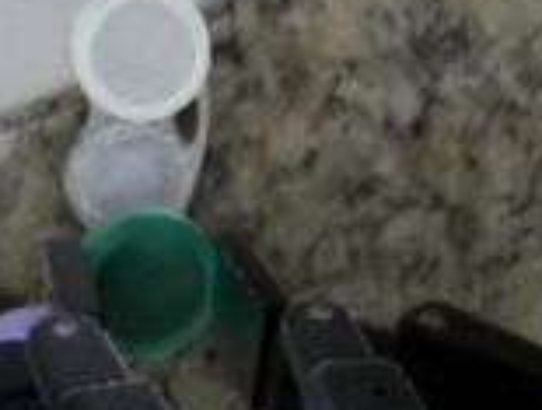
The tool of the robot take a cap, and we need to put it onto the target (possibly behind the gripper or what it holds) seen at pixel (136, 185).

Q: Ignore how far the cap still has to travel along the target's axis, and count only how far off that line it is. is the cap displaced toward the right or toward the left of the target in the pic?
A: toward the left
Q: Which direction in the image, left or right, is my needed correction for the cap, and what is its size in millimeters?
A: Right, 2.2 mm
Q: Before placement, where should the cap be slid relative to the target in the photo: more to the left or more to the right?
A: It should be slid more to the right.
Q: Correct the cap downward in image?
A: No
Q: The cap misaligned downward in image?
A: Yes
